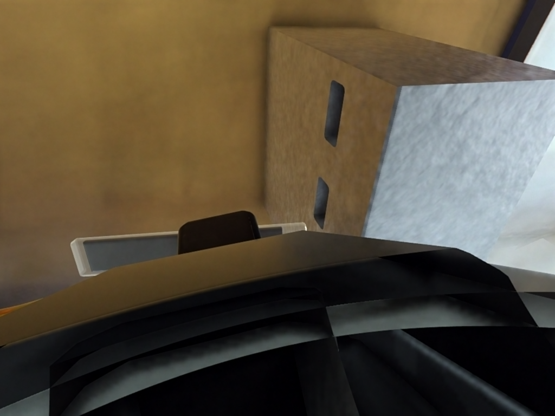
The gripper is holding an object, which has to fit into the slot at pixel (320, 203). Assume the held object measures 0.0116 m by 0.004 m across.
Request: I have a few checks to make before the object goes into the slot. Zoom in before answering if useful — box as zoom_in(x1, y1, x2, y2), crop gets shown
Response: zoom_in(190, 130, 400, 340)
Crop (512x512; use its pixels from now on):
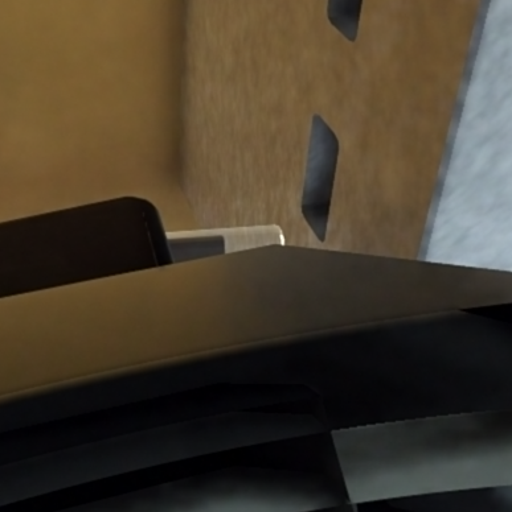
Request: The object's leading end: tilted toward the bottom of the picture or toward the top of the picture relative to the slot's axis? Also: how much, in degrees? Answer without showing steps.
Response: Down, 5.1°
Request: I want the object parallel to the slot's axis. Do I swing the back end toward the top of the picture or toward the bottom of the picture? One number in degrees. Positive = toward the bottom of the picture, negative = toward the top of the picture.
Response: 5.1
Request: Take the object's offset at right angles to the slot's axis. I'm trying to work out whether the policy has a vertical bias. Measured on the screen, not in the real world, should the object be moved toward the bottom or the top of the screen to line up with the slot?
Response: Top
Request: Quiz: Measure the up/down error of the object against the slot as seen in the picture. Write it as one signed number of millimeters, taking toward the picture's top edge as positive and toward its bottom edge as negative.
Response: -10.3 mm
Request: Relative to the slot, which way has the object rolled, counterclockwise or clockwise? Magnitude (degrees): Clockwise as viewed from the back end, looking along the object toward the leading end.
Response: Counterclockwise, 15.7°
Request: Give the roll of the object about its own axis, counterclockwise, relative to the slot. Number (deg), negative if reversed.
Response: 15.7
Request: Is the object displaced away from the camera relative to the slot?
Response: Yes
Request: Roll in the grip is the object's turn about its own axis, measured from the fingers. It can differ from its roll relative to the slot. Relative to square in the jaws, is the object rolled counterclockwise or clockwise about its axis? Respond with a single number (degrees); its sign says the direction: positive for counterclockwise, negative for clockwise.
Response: 13.7
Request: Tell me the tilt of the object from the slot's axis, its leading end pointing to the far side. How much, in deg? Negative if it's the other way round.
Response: -16.0
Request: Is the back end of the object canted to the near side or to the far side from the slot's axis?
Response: Far side
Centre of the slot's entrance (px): [318, 178]
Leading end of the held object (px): [284, 271]
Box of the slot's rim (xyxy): [300, 108, 340, 247]
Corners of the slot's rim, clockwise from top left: [313, 108], [340, 140], [323, 247], [300, 211]
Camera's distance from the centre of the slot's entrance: 9.6 cm
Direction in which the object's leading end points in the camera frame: [1.00, -0.07, -0.01]
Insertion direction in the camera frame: [0.95, -0.14, 0.27]
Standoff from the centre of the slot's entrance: 0.40 cm
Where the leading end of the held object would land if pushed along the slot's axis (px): [313, 266]
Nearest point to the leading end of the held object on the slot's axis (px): [287, 183]
